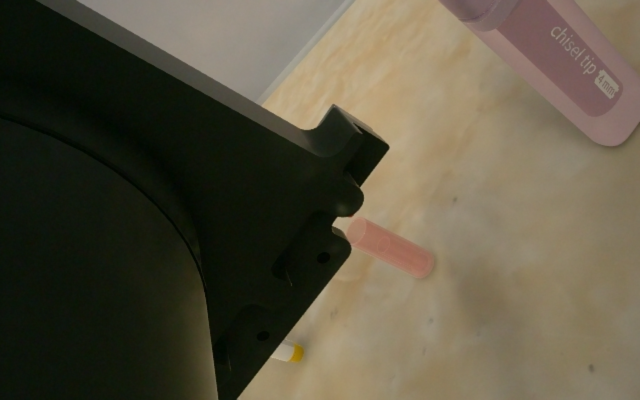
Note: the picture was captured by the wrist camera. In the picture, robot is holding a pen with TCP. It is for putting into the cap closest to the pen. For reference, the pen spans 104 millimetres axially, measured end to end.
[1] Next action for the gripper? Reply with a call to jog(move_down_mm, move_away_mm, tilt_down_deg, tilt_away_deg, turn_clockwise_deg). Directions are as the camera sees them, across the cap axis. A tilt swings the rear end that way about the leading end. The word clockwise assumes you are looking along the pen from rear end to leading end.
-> jog(5.1, -1.4, 0, 0, 0)

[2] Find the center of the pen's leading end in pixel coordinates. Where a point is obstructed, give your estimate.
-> (353, 215)

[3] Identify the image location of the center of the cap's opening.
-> (355, 230)

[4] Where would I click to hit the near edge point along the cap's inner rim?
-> (362, 234)

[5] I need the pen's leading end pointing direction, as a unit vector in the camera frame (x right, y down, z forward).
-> [0.78, 0.39, 0.49]

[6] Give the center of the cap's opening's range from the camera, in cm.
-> 19.9 cm

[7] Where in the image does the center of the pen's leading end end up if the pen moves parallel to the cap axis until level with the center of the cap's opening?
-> (359, 218)

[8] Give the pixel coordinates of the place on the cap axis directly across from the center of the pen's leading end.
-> (349, 227)

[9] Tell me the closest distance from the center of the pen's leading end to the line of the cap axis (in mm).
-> 5
